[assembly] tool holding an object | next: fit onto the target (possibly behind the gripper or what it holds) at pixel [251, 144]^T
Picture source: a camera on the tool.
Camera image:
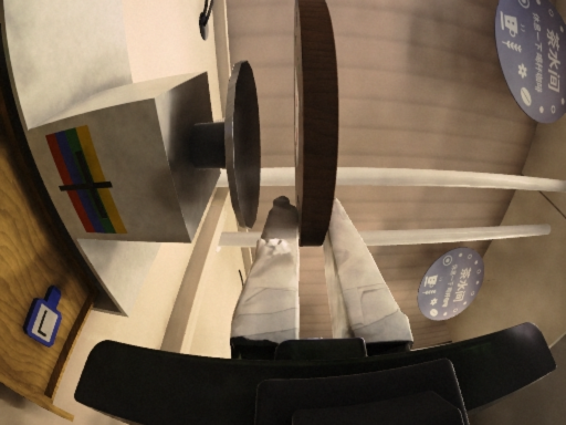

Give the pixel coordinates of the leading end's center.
(296, 120)
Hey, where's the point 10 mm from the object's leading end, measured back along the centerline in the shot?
(314, 120)
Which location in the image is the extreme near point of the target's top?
(233, 151)
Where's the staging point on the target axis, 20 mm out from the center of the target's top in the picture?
(295, 143)
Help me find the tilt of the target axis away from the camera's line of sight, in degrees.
82°
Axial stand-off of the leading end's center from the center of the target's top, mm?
21.4 mm
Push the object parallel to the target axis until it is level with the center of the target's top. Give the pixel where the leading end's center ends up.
(257, 121)
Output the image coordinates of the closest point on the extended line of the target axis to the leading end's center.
(298, 143)
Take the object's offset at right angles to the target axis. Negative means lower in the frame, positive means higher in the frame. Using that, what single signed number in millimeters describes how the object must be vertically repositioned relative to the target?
-11.8 mm
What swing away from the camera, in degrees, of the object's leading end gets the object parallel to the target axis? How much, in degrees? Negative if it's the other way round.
1
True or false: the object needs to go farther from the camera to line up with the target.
False
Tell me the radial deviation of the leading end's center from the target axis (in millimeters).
29.7 mm
